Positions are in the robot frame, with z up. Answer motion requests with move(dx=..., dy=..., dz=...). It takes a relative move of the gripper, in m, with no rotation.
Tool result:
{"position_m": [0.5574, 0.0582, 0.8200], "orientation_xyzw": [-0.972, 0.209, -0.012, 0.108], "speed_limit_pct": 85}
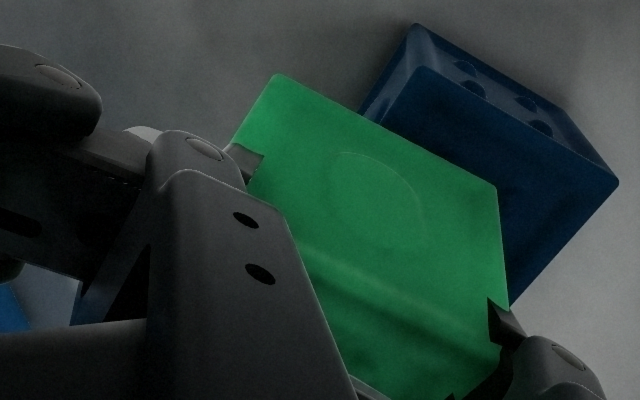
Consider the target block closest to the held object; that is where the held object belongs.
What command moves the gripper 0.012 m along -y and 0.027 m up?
move(dx=0.0000, dy=-0.0120, dz=0.0270)
